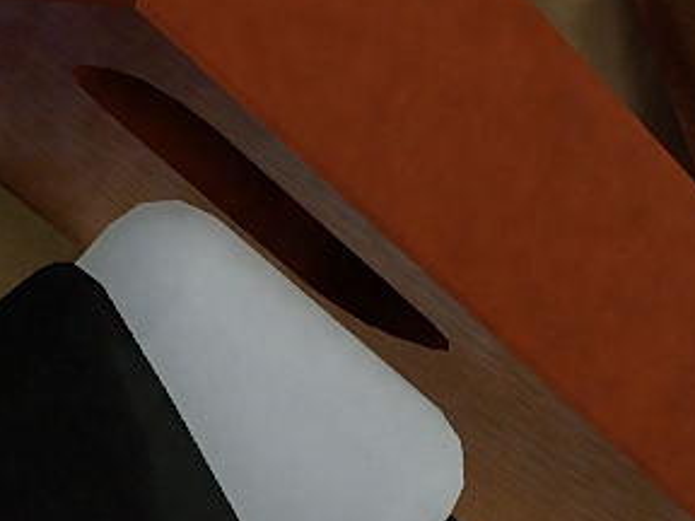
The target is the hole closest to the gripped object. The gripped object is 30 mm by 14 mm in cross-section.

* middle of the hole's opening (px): (265, 214)
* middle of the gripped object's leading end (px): (327, 313)
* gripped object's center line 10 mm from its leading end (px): (231, 426)
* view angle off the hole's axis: 78.2°
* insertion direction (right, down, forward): [0.55, -0.80, 0.24]
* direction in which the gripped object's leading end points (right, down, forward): [0.65, -0.76, 0.08]
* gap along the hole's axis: 3 mm
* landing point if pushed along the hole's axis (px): (354, 273)
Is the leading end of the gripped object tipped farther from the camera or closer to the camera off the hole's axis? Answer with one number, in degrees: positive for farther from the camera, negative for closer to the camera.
-9.3
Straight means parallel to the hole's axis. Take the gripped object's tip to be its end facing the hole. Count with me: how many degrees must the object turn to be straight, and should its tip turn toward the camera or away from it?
9.3 degrees, away from the camera.
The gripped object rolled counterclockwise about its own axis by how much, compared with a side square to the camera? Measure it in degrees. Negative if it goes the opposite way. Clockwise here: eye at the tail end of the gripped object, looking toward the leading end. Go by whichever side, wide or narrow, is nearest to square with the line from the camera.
-15.8
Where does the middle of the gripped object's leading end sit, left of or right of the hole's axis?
right
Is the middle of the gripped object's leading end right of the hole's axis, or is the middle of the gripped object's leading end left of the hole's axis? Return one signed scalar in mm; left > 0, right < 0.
-7
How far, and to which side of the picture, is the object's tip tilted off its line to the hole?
6.1° to the right
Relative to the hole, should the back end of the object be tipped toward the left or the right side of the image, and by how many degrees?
Toward the right side, 6.1 degrees
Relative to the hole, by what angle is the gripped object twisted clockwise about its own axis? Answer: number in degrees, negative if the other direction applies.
-16.6
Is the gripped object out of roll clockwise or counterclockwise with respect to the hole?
counterclockwise
